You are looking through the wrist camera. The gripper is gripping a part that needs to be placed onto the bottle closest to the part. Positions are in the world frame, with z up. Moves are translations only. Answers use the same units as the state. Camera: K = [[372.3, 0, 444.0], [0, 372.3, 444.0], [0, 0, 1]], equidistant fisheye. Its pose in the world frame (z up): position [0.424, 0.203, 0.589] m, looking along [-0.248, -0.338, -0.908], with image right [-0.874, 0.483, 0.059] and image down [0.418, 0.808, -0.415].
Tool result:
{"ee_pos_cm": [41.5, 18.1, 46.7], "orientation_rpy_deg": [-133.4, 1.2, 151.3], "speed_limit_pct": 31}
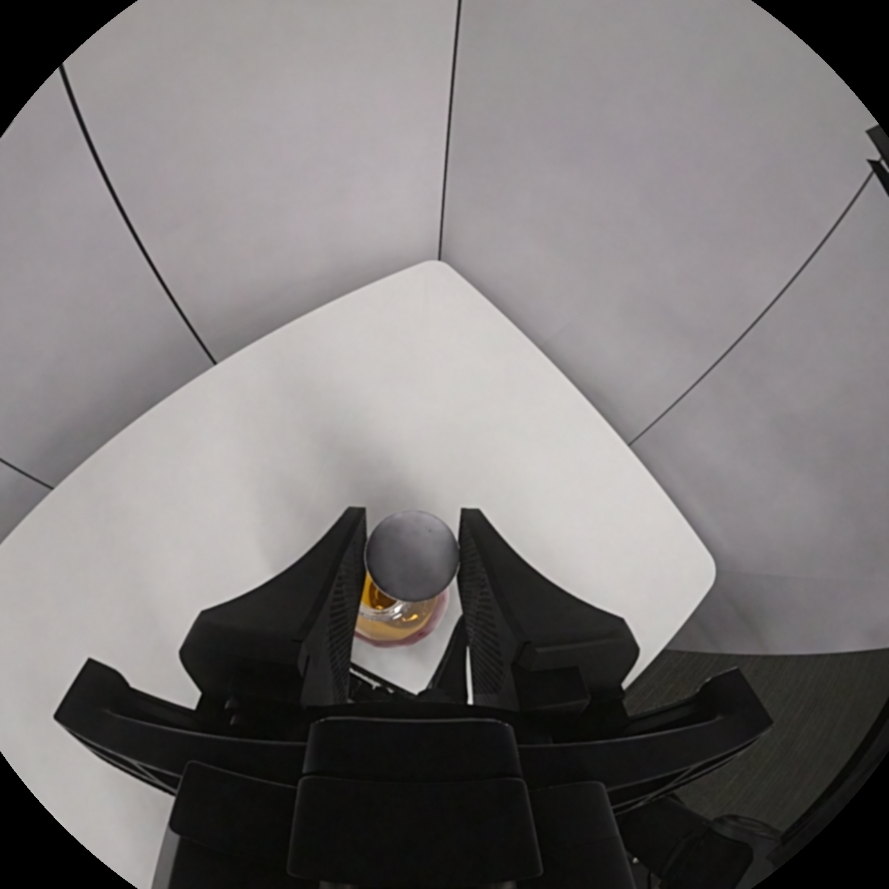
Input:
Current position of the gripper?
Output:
[41.5, 18.1, 46.7]
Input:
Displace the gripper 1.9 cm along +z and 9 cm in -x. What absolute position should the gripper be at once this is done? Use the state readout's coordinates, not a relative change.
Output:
[32.5, 18.1, 48.6]
